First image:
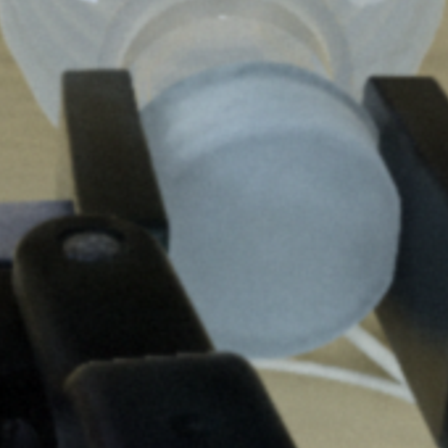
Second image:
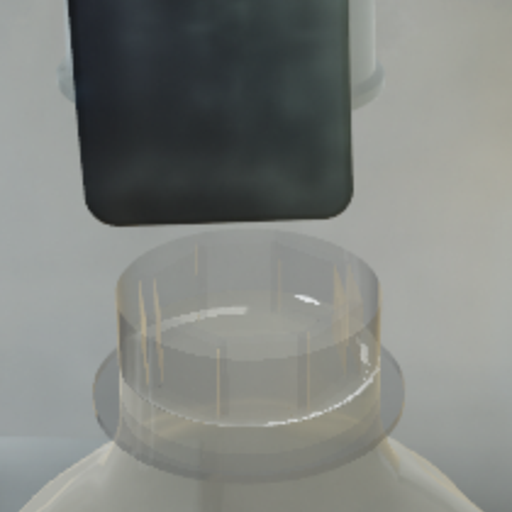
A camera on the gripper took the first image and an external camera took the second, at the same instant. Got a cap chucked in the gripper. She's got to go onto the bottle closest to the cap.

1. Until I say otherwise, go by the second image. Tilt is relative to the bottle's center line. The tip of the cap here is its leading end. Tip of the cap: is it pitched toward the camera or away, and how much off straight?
Toward, 7°

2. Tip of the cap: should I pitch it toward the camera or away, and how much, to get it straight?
Away, 7°

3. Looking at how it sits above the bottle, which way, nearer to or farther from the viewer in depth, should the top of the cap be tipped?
Toward the viewer

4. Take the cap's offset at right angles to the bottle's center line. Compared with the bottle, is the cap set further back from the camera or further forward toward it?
Further back

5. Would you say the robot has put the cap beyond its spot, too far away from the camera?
Yes

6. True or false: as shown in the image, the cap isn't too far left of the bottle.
False

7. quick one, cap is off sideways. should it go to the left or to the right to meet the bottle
to the right
